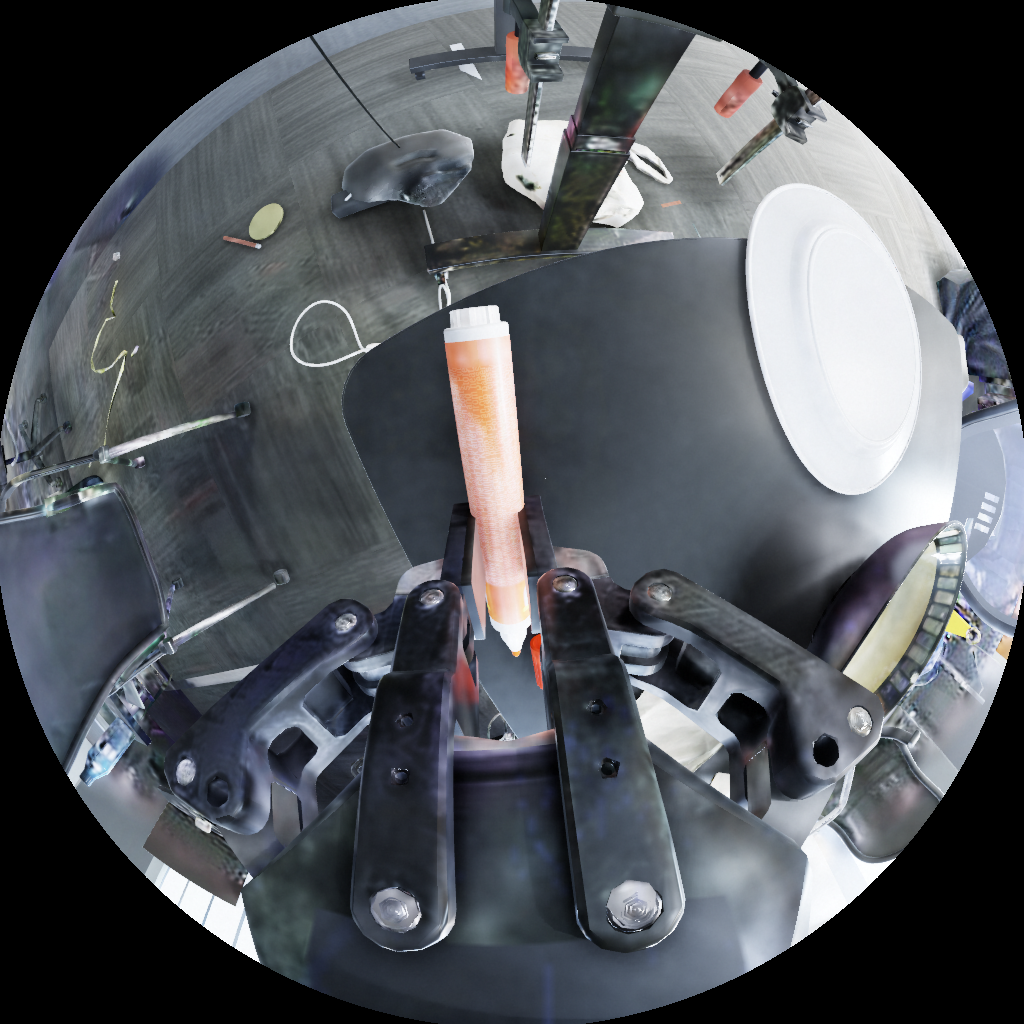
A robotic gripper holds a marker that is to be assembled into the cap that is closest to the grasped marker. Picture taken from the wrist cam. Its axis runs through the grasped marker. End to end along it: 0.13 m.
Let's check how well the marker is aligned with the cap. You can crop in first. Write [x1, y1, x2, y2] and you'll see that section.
[450, 580, 590, 720]
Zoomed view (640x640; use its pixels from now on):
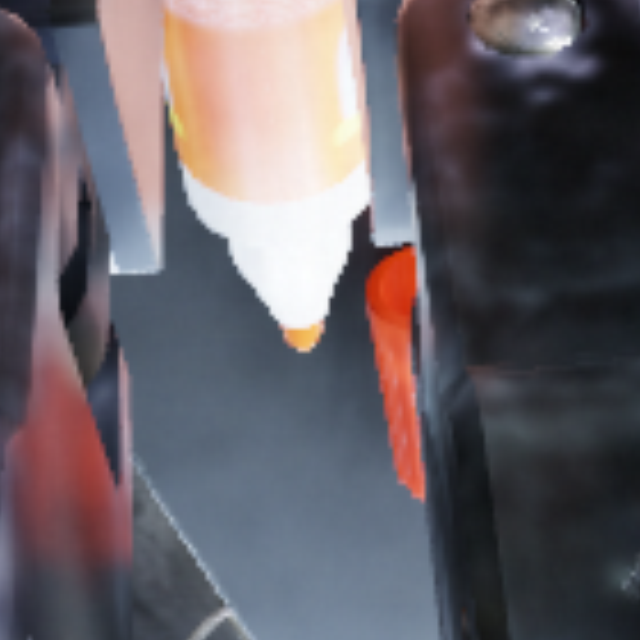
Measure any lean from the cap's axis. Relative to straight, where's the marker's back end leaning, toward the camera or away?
It's leaning toward the camera.
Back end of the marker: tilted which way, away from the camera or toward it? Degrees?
Toward the camera, 14°
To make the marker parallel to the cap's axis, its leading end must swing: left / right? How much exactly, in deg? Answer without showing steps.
1 deg right
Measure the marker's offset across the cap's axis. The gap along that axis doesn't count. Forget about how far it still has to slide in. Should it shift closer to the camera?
No
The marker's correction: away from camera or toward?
Away from the camera.
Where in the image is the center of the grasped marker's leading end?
(304, 347)
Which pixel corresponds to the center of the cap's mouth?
(435, 284)
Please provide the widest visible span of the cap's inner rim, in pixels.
111
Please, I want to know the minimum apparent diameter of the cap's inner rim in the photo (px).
69
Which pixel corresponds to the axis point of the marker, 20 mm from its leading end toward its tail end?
(286, 214)
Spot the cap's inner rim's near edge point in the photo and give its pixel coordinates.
(441, 319)
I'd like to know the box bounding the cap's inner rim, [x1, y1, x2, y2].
[380, 250, 491, 319]
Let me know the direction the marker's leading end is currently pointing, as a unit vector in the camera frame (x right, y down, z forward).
[0.09, 0.85, 0.53]
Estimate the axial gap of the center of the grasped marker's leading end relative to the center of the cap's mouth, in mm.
3.9
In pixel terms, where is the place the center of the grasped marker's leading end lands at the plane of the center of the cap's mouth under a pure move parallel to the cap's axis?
(308, 378)
